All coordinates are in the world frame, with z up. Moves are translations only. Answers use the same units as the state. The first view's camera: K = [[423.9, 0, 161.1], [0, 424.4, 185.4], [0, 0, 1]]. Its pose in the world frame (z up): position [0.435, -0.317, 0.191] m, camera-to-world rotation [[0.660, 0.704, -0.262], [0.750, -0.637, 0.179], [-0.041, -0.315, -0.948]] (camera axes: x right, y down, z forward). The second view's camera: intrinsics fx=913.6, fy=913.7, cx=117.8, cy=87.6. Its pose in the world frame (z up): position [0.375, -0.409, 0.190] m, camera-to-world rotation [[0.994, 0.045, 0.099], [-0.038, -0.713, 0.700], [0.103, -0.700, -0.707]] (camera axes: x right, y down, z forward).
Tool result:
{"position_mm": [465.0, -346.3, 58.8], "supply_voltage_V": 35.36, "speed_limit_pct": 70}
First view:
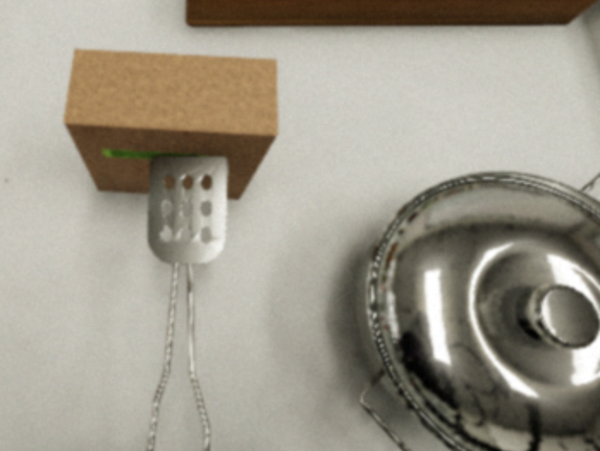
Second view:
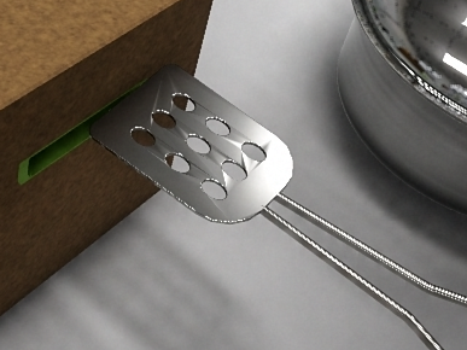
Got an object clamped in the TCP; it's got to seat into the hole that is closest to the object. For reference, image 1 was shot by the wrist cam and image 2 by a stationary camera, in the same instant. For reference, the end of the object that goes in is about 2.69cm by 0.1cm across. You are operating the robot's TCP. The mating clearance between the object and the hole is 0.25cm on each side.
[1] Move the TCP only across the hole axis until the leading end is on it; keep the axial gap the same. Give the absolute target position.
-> [456.6, -354.7, 56.5]
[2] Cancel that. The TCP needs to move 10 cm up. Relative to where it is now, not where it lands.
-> [0.0, 0.0, 100.0]
